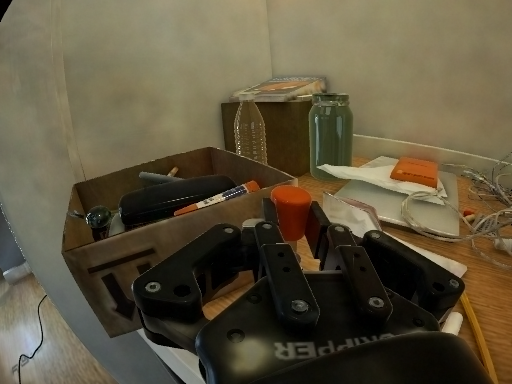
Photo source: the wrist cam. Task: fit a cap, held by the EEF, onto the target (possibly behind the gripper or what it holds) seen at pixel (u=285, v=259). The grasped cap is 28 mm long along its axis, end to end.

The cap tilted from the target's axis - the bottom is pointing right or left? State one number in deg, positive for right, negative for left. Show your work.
Bottom at (285, 229)
20 mm back along its center line: (290, 204)
If it were straight, that would be at (284, 203)
The difference has a component of 5.4 px right
At about 1.56 px/mm, that's 5.4 / 1.56 = 3.5 mm
Its rear end leans asin(3.5 / 20) = 10° that way, so its bottom points left
Answer: -10
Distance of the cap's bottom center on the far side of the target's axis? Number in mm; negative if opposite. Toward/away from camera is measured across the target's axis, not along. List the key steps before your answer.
Bottom at (285, 229), target at (285, 259)
Gap along the axis ≈ 16.0 mm
Pushed straight on, it lands at (286, 248)
Its miss has a component of 10.7 px away from the camera
Scale that way ≈ 0.88 px/mm
Offset = 10.7 / 0.88 = 12.2 mm
Answer: 12.2
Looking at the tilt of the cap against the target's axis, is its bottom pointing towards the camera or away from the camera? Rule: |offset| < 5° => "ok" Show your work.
If it were straight, the cap would be seen about 57° from end-on
It's seen about 56° from end-on
Its rear end leans 57 - 56 = 1° towards the camera, so its bottom points away from the camera
Answer: ok
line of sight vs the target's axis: 51°
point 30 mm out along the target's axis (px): (284, 221)
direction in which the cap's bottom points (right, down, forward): [-0.09, 0.89, 0.45]
